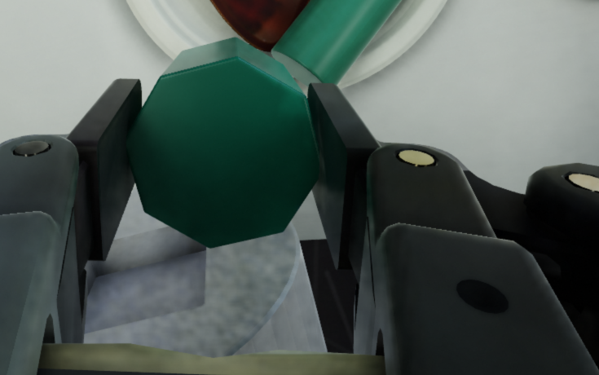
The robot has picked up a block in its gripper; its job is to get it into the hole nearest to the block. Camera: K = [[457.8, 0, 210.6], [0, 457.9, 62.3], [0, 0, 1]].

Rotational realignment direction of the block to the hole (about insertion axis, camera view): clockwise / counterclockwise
counterclockwise
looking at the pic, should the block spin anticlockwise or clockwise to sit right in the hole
anticlockwise
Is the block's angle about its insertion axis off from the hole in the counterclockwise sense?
No.
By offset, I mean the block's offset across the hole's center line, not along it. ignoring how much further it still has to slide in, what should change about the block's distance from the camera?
make it farther
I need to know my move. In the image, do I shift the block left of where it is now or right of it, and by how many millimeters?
Left of it, 32.0 mm
